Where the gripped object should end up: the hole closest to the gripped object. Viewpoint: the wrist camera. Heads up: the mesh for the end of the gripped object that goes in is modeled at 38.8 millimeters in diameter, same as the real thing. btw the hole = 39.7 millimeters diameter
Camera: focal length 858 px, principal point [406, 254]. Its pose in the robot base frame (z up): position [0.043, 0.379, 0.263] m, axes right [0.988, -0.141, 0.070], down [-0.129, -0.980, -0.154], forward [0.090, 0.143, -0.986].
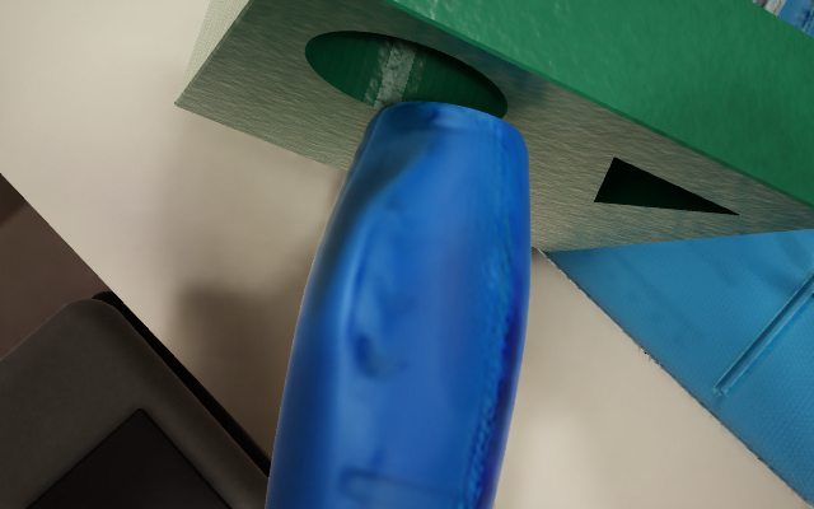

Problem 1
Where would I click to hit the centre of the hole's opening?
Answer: [405, 83]
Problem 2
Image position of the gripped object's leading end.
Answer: [450, 125]
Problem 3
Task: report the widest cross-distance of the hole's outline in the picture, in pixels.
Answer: 212 px
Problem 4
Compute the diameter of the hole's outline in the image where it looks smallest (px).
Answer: 75 px
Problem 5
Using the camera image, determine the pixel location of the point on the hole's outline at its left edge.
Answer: [304, 53]
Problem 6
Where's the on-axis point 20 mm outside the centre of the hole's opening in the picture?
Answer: [375, 181]
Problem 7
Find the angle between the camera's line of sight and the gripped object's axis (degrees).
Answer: 71°
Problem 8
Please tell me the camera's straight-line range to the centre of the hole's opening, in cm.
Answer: 16.6 cm
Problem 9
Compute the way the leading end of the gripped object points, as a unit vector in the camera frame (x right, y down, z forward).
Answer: [0.19, -0.97, 0.17]
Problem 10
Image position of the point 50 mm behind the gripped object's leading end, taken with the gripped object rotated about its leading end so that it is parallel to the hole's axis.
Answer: [375, 383]
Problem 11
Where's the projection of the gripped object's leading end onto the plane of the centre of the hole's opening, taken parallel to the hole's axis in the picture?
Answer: [458, 98]
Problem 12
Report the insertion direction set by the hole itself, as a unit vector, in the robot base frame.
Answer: [0.41, 0.91, 0.00]
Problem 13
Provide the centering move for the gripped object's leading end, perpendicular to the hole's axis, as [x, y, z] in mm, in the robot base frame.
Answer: [-9.5, 4.3, -0.6]
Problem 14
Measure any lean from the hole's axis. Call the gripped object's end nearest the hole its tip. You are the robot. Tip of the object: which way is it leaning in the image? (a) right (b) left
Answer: b
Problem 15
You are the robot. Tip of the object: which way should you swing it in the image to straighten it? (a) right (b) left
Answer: a
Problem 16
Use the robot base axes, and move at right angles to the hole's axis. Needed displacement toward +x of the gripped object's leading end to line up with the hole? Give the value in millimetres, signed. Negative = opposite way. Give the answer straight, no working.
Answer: -9.5
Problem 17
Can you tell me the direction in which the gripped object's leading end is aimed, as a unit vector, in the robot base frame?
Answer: [0.33, 0.95, -0.01]
